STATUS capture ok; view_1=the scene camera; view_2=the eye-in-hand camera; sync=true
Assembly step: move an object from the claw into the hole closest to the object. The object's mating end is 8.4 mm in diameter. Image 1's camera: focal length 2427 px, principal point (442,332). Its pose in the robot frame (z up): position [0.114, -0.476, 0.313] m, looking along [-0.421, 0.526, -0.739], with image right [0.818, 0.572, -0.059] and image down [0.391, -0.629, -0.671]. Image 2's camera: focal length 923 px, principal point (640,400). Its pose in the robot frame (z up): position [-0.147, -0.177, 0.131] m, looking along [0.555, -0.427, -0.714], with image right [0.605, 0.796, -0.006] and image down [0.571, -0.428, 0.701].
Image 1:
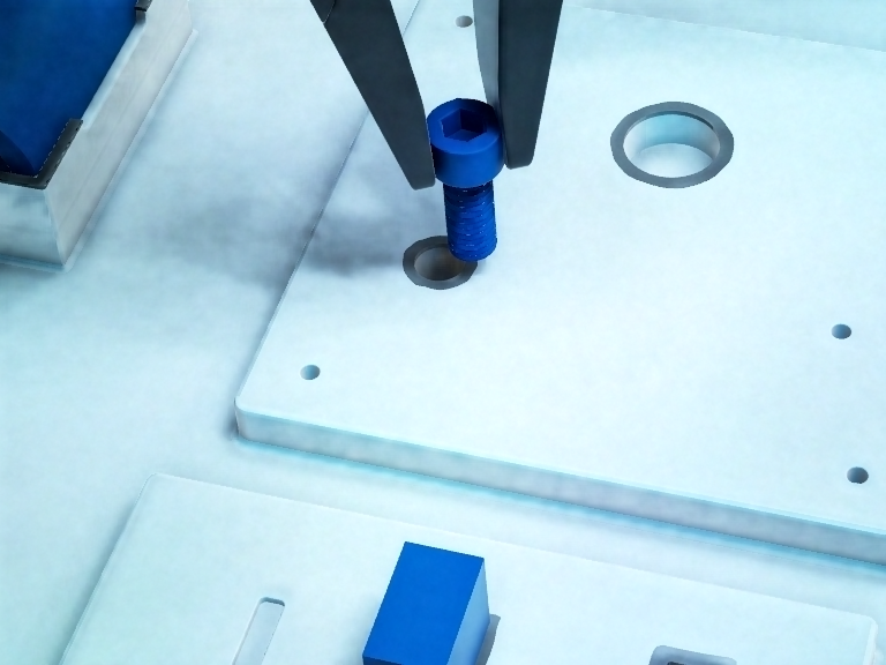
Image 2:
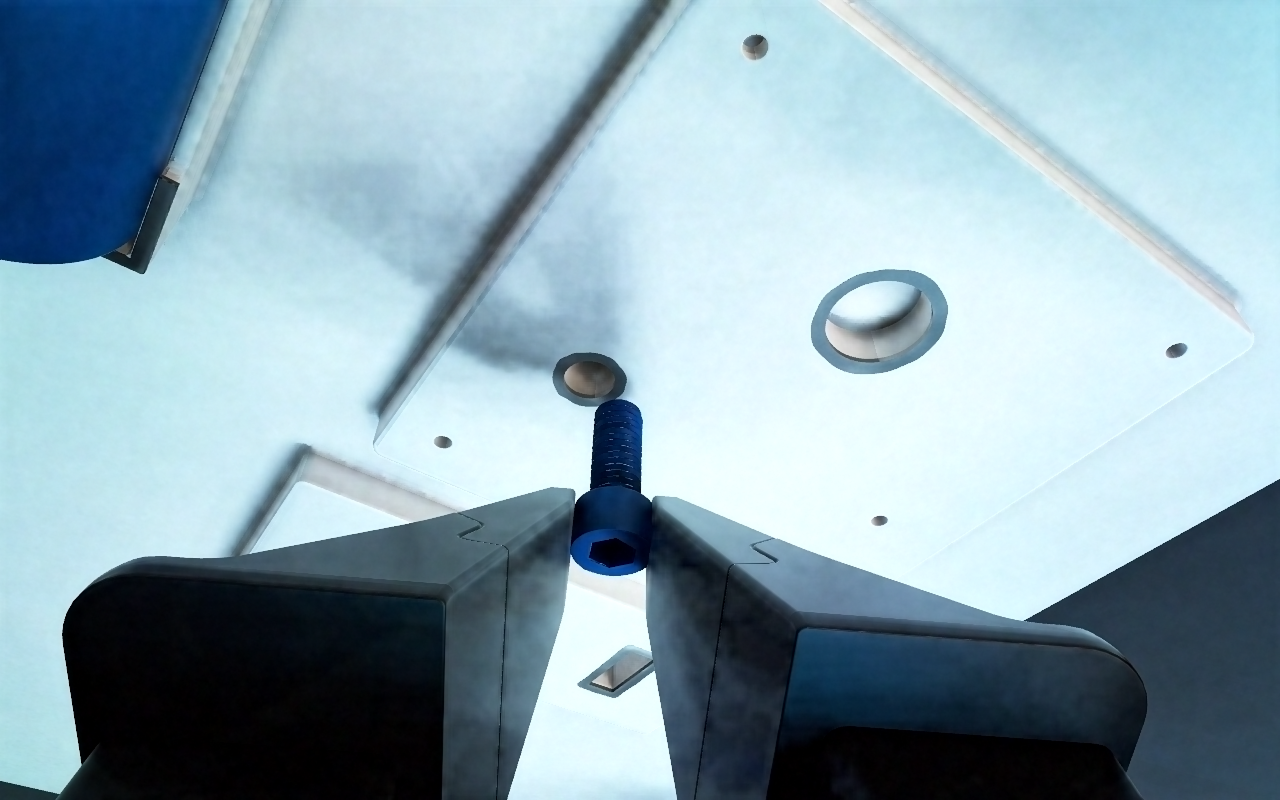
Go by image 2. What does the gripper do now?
Swing the object's back end 2.5° towards the camera, pivoting on its leading end. Move the object 5.3 mm left and 2.9 mm towards the camera. Then guide it straight in.
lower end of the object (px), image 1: (472,245)
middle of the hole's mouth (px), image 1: (439,262)
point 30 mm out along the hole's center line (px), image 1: (428,133)
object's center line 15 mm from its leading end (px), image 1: (468,184)
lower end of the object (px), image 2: (618,415)
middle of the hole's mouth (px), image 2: (589,380)
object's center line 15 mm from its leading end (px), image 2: (615,485)
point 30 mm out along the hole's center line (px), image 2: (580,518)
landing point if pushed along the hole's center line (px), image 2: (619,393)
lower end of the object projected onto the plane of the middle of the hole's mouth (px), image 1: (474,267)
